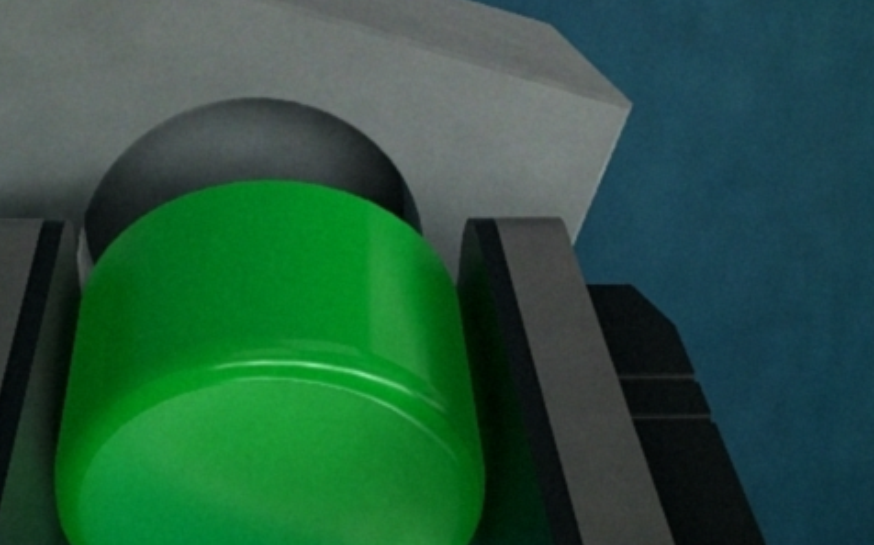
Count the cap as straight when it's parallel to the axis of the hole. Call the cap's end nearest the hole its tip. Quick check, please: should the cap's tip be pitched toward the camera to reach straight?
No

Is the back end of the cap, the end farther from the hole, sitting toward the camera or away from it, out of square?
Away from it

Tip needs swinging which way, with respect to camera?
Away from the camera.

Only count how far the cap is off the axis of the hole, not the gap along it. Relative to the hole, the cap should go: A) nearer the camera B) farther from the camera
B

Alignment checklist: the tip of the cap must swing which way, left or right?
left

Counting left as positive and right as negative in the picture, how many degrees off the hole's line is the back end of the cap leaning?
6°

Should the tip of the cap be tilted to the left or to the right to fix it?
The tip should be tilted to the left.
